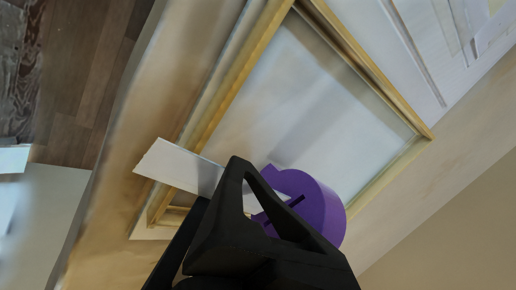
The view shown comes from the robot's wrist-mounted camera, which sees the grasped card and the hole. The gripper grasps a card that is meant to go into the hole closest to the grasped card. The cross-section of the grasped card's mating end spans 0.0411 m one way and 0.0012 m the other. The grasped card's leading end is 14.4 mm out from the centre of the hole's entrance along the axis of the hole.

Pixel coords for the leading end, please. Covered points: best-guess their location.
(271, 206)

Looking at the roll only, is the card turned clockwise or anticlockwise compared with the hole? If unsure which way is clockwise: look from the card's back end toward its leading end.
clockwise

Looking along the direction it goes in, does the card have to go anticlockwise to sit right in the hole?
Yes

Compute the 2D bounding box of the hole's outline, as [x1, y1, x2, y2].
[263, 193, 305, 227]

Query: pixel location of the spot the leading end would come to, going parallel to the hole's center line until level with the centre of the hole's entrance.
(282, 210)

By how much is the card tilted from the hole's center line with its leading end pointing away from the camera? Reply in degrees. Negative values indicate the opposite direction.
-11.0

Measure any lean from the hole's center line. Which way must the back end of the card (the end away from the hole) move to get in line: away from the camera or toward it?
Toward it

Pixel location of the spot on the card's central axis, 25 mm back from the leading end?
(245, 196)

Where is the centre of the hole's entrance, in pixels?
(283, 211)

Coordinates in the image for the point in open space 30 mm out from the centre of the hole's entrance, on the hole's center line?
(258, 203)

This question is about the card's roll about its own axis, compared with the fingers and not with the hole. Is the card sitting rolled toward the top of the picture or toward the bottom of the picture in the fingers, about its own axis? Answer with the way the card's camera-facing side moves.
down

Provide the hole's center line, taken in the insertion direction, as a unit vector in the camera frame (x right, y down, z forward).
[0.65, 0.39, 0.65]

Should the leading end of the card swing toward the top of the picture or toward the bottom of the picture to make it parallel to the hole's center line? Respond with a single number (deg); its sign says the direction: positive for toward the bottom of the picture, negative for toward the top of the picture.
-2.5

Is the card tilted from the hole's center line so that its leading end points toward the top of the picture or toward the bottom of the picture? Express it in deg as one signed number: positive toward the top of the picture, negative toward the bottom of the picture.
-2.5

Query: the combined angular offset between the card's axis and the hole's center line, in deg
11.3
